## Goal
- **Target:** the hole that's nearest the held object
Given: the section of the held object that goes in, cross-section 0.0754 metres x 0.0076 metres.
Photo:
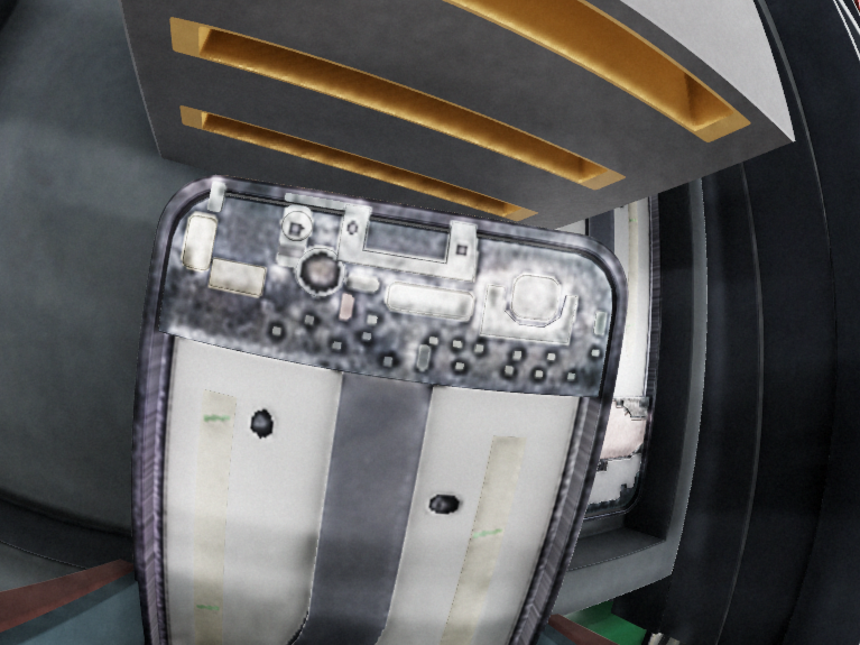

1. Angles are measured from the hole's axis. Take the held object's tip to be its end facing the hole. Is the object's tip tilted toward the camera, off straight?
Yes.
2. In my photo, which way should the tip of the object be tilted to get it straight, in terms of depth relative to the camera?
Away from the camera
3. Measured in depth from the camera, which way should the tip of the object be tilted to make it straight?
Away from the camera
